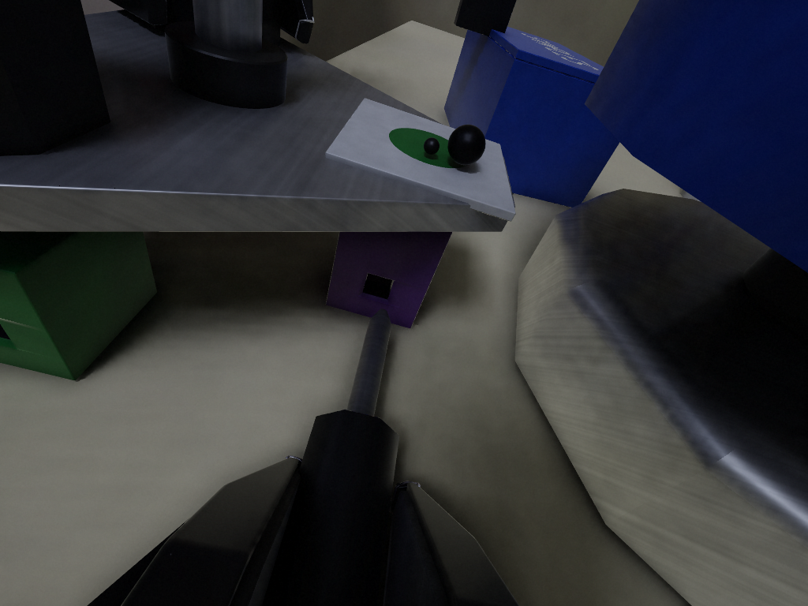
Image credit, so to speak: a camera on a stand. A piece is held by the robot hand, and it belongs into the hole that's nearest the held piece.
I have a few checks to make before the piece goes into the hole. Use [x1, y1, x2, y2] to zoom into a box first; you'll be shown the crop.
[270, 250, 490, 470]
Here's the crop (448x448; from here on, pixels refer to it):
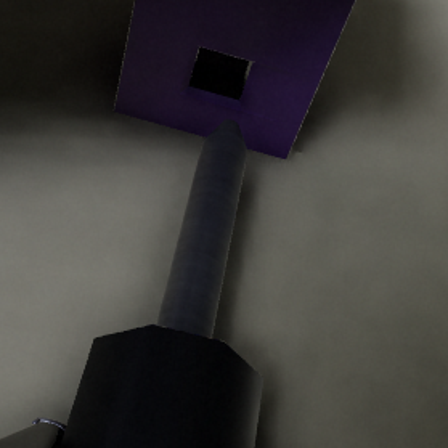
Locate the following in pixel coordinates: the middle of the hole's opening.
(219, 77)
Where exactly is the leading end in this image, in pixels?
(230, 124)
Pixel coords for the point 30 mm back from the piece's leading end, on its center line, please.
(173, 378)
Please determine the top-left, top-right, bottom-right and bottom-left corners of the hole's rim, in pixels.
(197, 49), (251, 64), (239, 104), (188, 90)
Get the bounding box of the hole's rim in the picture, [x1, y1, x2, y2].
[188, 49, 251, 104]
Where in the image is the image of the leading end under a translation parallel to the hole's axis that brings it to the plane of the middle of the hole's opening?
(237, 94)
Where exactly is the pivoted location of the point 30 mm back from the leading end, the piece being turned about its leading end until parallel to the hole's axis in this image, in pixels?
(172, 373)
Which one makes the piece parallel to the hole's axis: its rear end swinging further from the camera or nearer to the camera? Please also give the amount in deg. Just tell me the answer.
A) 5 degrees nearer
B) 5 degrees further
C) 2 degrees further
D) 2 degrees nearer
D
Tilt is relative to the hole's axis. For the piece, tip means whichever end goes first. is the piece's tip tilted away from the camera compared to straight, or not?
no
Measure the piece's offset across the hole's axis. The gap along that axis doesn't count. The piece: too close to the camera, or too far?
Too far
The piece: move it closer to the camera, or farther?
Closer
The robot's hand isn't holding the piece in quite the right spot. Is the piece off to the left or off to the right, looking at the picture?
It's off to the right.
